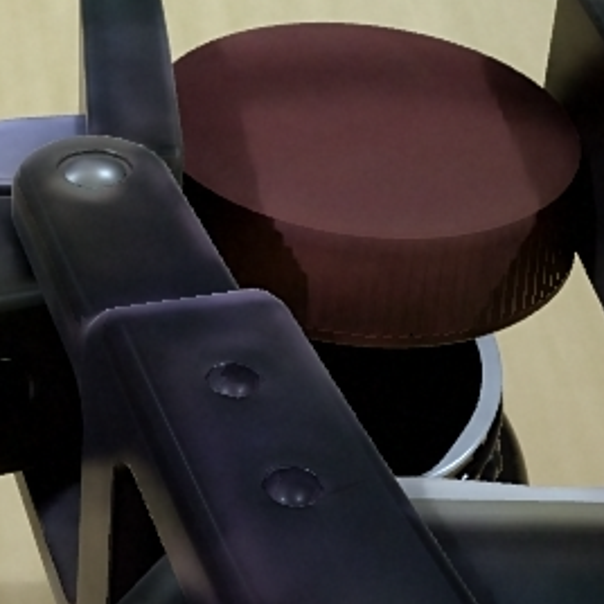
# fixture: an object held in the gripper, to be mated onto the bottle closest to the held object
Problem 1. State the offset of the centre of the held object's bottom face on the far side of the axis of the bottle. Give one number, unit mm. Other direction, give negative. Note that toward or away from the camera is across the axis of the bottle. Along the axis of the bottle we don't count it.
-2.9

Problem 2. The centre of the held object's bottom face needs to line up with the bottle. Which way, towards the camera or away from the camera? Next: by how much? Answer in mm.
Away, 2.9 mm

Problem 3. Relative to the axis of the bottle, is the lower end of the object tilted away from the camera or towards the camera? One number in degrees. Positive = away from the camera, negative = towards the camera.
-16

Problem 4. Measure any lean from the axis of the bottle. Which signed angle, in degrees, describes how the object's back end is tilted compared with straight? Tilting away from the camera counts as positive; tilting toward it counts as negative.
+16°
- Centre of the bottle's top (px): (335, 352)
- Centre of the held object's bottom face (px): (349, 213)
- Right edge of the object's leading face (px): (574, 244)
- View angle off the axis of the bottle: 37 deg
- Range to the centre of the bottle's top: 19.1 cm
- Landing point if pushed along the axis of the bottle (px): (330, 373)
